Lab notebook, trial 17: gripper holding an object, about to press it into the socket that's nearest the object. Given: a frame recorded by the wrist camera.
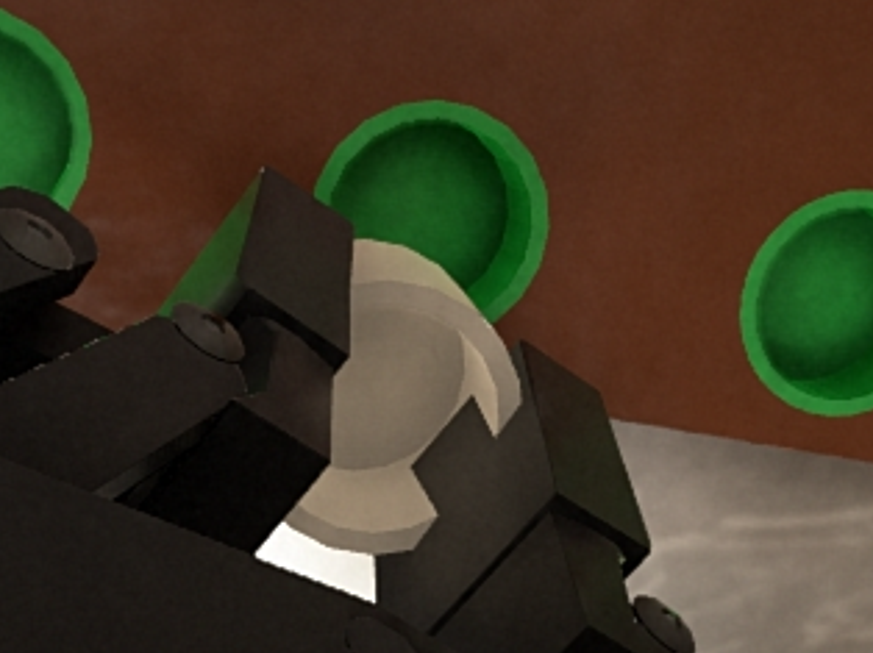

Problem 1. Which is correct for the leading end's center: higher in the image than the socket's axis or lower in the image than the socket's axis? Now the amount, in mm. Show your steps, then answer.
Leading end at x=355, y=361, socket at x=430, y=224
Gap along the axis ≈ 30.0 mm
Pushed straight in, it lands at x=300, y=288
Its miss has a component of 61.1 px down in the image
Scale that way ≈ 10.76 px/mm
Offset = 61.1 / 10.76 = 5.7 mm
Answer: Lower, 5.7 mm

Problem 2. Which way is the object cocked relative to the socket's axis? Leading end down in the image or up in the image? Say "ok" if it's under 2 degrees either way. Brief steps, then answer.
Leading end at x=355, y=361
10 mm back along its center line: x=372, y=402
If it were straight, that would be at x=380, y=395
The difference has a component of 7.4 px down in the image
At about 14.38 px/mm, that's 7.4 / 14.38 = 0.5 mm
Its back end leans asin(0.5 / 10) = 3° that way, so its leading end points up in the image
Answer: Up

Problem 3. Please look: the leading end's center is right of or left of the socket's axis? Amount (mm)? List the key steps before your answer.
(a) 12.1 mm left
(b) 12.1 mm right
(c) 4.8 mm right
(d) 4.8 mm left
Leading end at x=355, y=361, socket at x=430, y=224
Gap along the axis ≈ 30.0 mm
Pushed straight in, it lands at x=300, y=288
Its miss has a component of 129.6 px left
Scale that way ≈ 10.7 px/mm
Offset = 129.6 / 10.7 = 12.1 mm
Answer: a

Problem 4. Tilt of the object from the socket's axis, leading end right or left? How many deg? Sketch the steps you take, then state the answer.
Leading end at x=355, y=361
10 mm back along its center line: x=372, y=402
If it were straight, that would be at x=380, y=395
The difference has a component of 7.7 px left
At about 14.62 px/mm, that's 7.7 / 14.62 = 0.5 mm
Its back end leans asin(0.5 / 10) = 3° that way, so its leading end points right
Answer: Right, 3 degrees

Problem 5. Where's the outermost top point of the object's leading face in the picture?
x=357, y=235

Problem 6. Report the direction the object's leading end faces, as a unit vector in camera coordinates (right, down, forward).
[-0.10, -0.29, 0.95]

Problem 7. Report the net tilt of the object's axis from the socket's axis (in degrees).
4 degrees
